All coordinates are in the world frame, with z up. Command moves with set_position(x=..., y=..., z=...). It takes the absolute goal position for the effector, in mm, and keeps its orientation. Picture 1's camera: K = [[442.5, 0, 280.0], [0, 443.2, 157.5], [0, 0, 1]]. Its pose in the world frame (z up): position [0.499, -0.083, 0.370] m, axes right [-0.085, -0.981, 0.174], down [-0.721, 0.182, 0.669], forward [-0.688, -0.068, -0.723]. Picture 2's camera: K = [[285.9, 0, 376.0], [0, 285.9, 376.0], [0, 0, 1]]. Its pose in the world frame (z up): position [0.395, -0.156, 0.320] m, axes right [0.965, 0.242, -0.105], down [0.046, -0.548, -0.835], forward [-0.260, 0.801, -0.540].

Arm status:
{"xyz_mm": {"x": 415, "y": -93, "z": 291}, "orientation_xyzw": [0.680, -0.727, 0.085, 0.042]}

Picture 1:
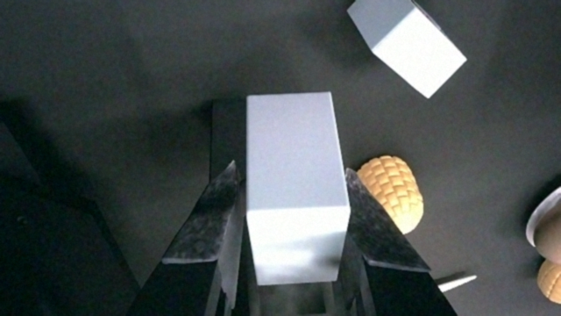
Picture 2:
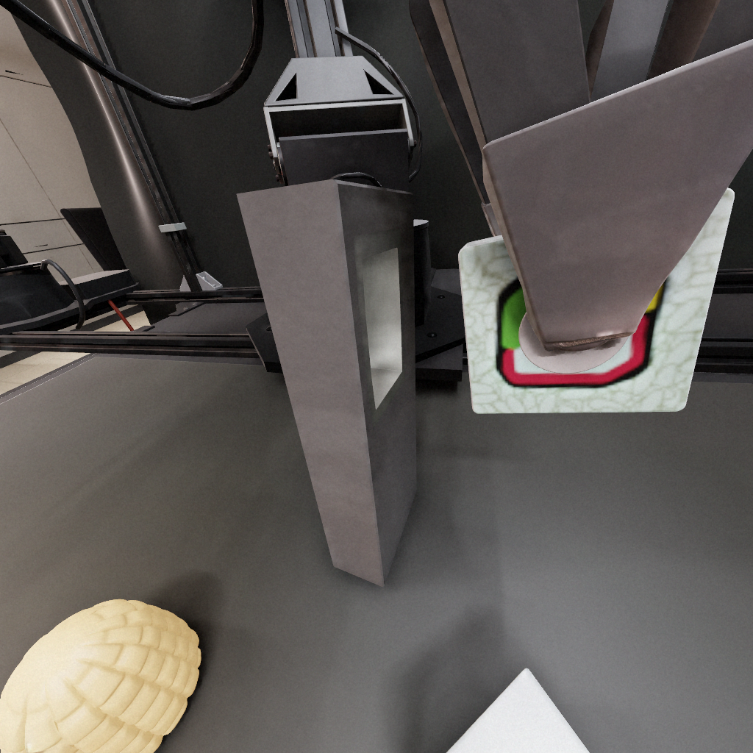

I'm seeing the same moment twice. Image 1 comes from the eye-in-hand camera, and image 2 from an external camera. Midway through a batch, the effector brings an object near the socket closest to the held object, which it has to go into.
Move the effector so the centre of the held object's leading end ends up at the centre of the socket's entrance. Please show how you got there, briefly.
Now at {"x": 415, "y": -93, "z": 291}
Move by {"x": -20, "y": 2, "z": -1}
x: 415 - 20 = 395
y: -93 + 2 = -91
z: 291 - 1 = 290
Final answer: set_position(x=395, y=-91, z=290)
